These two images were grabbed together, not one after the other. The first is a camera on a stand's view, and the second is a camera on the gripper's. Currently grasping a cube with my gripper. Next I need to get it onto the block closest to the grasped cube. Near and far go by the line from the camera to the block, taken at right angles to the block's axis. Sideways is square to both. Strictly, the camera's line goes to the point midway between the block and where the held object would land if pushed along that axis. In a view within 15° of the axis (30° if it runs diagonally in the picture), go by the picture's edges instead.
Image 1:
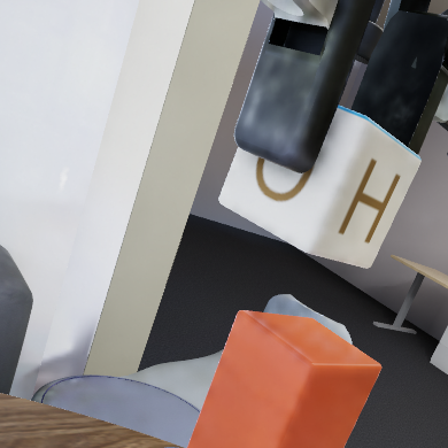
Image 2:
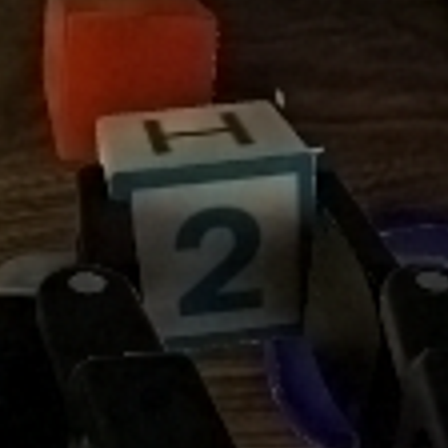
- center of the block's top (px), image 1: (312, 337)
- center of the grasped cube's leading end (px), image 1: (296, 237)
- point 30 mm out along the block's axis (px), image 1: (358, 229)
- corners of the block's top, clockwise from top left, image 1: (236, 307), (312, 316), (385, 365), (312, 364)
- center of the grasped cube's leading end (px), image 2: (188, 189)
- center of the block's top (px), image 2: (138, 90)
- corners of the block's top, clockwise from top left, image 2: (64, 10), (221, 17), (207, 165), (57, 162)
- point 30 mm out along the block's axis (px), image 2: (163, 138)
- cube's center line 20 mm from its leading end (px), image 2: (206, 233)
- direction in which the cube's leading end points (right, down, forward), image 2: [-0.02, -0.28, 0.96]
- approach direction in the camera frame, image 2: [-0.05, -0.29, 0.96]
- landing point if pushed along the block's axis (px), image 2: (168, 150)
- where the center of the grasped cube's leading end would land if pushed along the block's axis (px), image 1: (266, 315)

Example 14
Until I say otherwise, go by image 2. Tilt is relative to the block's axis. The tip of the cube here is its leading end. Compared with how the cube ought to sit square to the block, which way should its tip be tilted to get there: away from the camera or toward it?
Toward it

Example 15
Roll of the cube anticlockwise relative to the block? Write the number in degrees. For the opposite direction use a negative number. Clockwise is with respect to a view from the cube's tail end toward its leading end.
8.2

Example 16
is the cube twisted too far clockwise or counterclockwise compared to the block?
counterclockwise

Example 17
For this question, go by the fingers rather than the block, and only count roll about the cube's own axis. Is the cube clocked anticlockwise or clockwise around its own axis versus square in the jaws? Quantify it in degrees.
7.5° anticlockwise

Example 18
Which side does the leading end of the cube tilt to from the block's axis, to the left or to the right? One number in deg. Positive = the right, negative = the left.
1.5

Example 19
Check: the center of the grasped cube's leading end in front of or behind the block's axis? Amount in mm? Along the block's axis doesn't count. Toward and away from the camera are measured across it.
13.7 mm behind

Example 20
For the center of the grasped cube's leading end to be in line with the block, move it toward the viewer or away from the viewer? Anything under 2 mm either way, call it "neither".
toward

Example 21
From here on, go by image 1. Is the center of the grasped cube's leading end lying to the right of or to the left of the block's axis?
left

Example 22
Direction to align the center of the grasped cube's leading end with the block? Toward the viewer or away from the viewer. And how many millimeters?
2.8 mm toward

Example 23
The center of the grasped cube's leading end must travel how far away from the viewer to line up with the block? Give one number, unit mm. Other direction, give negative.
-2.8
